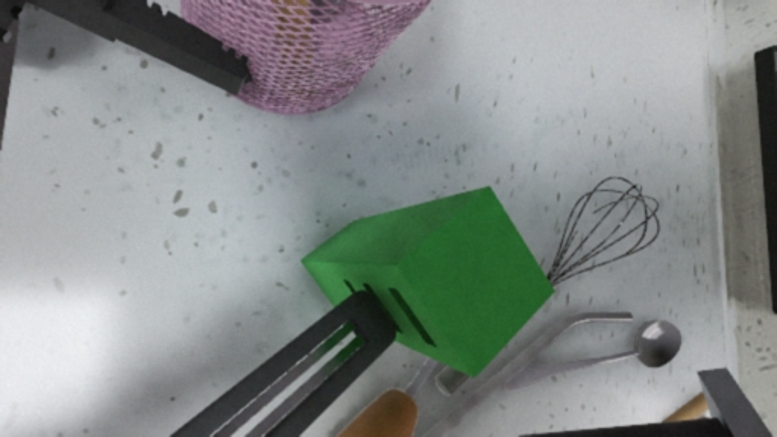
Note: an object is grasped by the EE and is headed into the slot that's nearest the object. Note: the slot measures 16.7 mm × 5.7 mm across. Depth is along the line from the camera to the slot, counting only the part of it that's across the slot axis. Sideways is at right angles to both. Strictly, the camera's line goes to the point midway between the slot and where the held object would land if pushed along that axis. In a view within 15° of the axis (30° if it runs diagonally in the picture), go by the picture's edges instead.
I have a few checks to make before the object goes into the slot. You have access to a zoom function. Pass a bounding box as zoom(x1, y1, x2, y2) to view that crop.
zoom(210, 187, 460, 437)
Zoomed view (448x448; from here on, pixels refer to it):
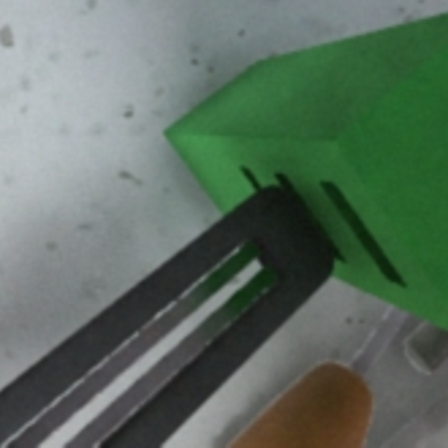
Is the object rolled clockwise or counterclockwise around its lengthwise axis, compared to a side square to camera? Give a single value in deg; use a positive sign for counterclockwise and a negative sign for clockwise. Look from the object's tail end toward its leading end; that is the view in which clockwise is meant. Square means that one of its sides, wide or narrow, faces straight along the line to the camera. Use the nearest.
-6
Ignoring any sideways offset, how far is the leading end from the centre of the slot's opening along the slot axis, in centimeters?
0.11 cm
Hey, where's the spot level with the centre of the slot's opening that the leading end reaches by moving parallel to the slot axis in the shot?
(310, 217)
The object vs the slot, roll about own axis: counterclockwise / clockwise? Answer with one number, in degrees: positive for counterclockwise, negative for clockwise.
14
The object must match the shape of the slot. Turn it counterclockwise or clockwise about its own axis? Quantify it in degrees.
14° clockwise
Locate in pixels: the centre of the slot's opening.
(310, 217)
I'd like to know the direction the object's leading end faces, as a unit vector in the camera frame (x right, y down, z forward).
[0.61, -0.40, 0.68]
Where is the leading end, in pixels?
(304, 222)
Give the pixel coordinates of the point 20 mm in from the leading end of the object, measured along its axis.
(206, 308)
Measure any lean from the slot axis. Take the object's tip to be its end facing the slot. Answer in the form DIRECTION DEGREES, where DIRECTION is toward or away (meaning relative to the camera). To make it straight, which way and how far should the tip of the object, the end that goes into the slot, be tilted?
toward 22
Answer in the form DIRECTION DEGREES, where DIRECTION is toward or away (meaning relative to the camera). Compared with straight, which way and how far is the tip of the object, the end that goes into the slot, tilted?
away 22
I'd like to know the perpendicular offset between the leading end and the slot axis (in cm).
0.03
